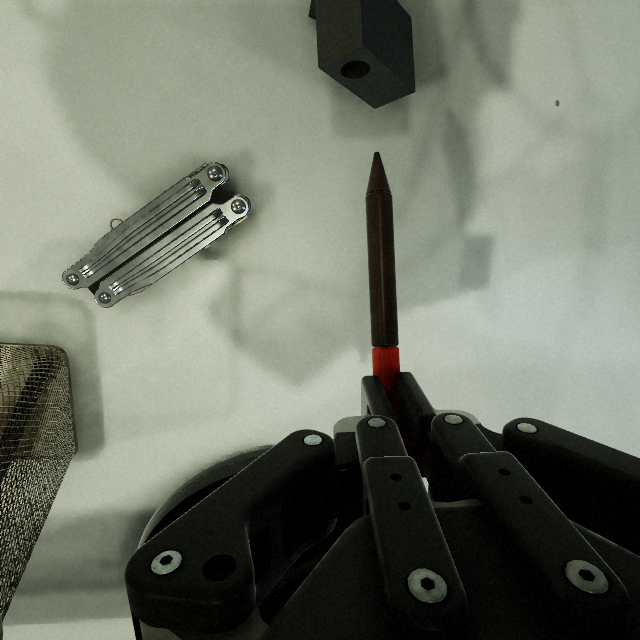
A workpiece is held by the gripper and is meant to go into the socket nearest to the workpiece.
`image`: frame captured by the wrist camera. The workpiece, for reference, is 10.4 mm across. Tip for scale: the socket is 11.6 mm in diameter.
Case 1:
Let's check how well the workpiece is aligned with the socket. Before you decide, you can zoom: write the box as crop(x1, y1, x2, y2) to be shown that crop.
crop(230, 10, 520, 300)
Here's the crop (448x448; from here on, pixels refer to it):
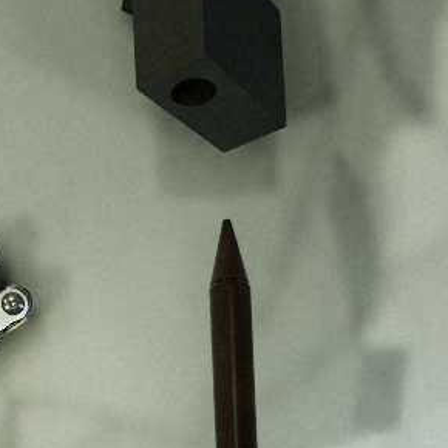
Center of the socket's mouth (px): (193, 92)
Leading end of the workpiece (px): (226, 220)
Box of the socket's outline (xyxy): [170, 78, 216, 106]
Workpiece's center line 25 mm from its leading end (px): (230, 320)
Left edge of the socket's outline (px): (170, 95)
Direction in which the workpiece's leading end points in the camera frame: [-0.04, -1.00, 0.02]
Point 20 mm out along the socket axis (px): (197, 169)
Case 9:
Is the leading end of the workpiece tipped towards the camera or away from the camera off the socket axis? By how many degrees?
1° towards
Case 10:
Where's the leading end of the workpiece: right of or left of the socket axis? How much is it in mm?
6.6 mm right
